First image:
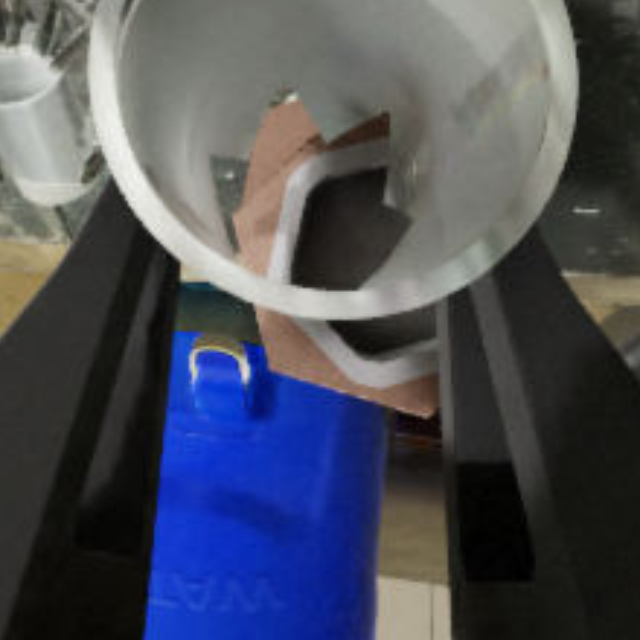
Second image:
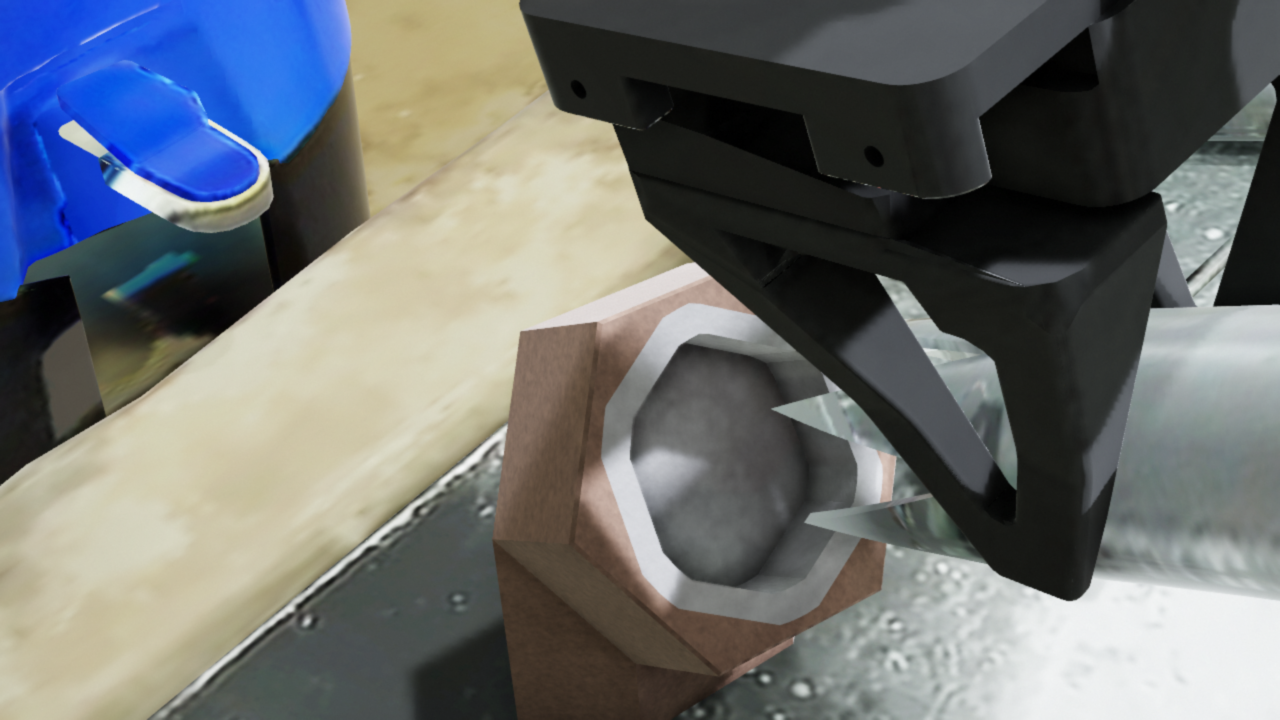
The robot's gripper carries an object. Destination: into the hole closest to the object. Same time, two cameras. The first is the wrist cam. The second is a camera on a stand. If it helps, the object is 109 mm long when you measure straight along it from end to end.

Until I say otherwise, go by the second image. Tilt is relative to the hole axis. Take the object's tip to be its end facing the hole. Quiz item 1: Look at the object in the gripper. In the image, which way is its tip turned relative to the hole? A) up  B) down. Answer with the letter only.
A

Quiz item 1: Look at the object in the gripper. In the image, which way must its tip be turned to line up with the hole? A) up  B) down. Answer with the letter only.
B

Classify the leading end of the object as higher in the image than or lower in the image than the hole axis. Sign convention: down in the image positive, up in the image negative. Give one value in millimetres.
-4.4

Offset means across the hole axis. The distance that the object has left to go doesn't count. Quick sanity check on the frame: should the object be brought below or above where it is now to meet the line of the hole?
Below

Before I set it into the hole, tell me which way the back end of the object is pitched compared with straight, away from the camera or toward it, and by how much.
Away from the camera by 3°

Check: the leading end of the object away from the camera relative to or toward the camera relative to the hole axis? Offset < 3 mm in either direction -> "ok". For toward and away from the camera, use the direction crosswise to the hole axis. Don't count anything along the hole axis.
away

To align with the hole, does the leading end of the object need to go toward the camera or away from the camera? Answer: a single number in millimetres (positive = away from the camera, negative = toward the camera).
-18.4
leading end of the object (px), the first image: (304, 222)
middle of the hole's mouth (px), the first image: (385, 258)
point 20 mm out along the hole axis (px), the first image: (398, 258)
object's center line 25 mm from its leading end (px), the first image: (306, 207)
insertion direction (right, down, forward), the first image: [0.06, 0.10, 0.99]
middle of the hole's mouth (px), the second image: (746, 460)
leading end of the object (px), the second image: (863, 431)
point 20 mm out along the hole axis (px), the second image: (819, 460)
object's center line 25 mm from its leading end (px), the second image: (969, 435)
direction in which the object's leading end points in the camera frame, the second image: [-0.55, 0.00, 0.84]
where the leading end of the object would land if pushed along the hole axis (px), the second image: (840, 431)
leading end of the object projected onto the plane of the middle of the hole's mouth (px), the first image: (303, 223)

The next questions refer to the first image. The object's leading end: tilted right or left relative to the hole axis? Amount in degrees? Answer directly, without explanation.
right, 1°

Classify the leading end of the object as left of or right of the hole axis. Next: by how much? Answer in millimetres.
left, 17.4 mm

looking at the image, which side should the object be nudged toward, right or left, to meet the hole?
right
